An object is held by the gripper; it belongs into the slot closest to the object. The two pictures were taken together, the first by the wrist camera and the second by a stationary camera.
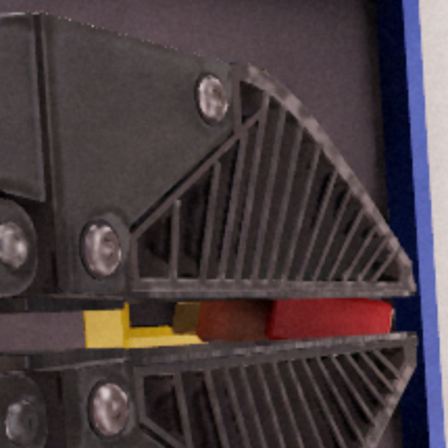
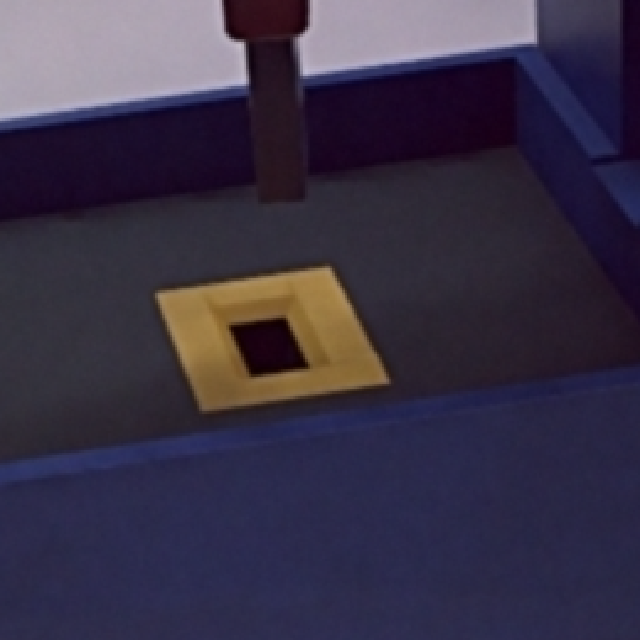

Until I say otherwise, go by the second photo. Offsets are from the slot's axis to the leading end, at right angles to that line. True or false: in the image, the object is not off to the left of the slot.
True

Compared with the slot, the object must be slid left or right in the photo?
Left

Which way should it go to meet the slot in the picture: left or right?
Left

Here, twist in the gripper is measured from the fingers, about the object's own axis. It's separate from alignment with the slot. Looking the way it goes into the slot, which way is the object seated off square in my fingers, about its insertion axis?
Clockwise

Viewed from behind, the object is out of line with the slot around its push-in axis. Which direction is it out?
Clockwise
